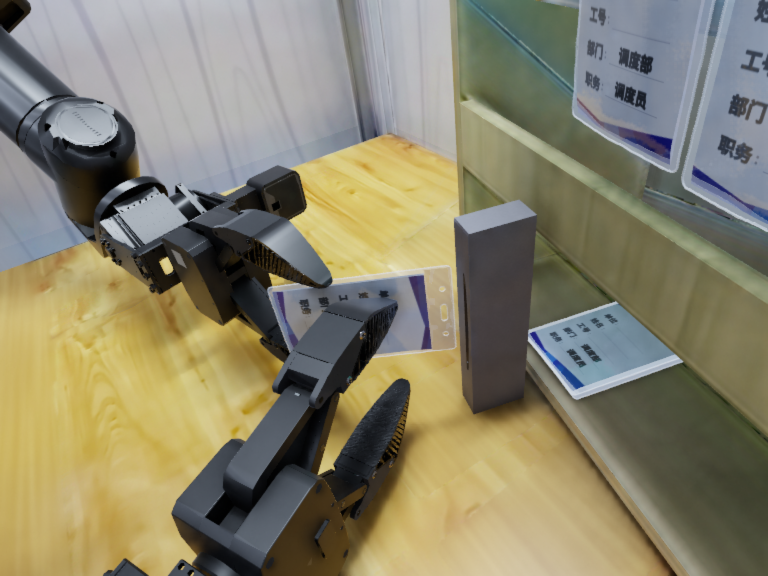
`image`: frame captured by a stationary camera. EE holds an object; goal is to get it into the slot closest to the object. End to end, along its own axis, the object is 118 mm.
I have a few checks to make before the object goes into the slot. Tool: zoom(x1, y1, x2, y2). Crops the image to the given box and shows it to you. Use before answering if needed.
zoom(250, 170, 520, 440)
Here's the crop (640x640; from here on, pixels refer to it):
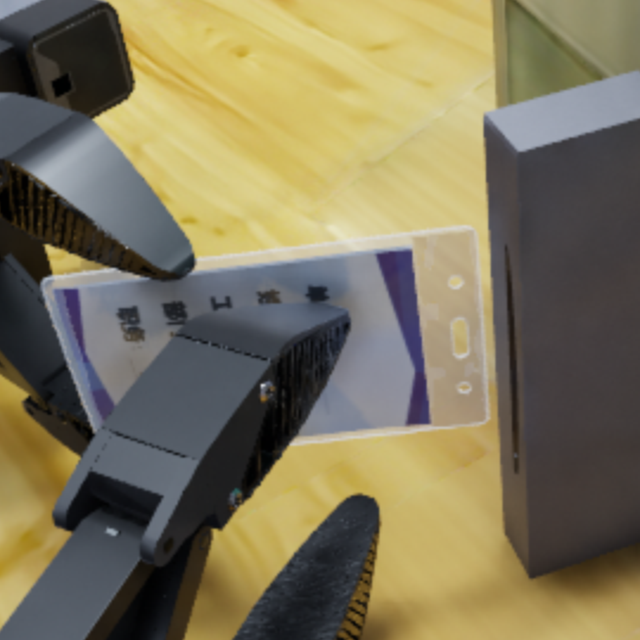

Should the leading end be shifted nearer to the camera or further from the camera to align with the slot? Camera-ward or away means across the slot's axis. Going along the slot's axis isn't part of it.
further

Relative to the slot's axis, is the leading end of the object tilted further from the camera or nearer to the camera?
nearer

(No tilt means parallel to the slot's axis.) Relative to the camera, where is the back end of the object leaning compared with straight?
Away from the camera

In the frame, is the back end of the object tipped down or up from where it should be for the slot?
up

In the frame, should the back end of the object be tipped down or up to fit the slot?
down

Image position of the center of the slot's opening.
(513, 372)

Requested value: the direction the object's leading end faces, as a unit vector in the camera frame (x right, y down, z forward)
[0.99, -0.12, -0.07]

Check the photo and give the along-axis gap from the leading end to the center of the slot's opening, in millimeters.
9 mm

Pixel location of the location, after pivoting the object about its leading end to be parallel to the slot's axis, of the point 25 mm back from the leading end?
(400, 359)

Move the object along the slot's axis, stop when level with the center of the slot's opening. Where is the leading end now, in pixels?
(513, 324)
